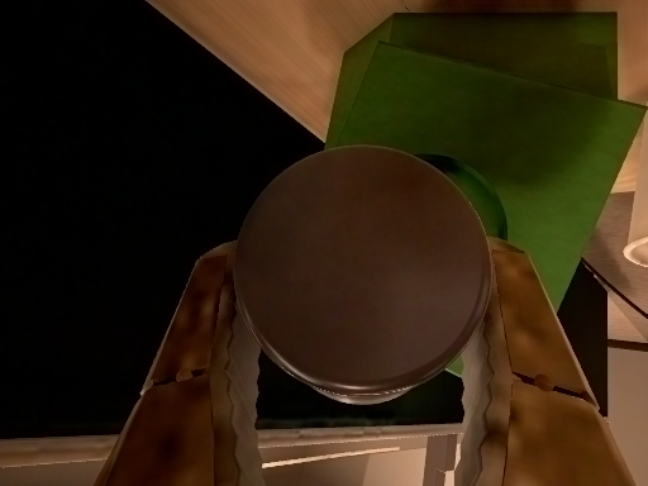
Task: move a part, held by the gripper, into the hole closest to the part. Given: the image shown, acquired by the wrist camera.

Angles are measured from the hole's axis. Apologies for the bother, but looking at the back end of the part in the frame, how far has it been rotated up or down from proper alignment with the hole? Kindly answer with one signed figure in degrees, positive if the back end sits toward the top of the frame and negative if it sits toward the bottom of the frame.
+13.0°

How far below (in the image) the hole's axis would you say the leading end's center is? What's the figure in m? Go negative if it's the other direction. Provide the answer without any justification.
0.0372

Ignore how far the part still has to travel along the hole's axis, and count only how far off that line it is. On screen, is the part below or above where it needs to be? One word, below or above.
below

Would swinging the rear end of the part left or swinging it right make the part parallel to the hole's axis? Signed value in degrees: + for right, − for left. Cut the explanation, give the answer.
-10.2
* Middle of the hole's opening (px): (419, 232)
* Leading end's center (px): (359, 314)
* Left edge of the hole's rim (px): (341, 234)
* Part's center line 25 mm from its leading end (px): (359, 307)
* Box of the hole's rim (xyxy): [341, 153, 507, 313]
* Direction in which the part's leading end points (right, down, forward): [0.09, 0.28, 0.95]
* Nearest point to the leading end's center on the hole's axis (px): (418, 229)
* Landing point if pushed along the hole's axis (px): (364, 310)
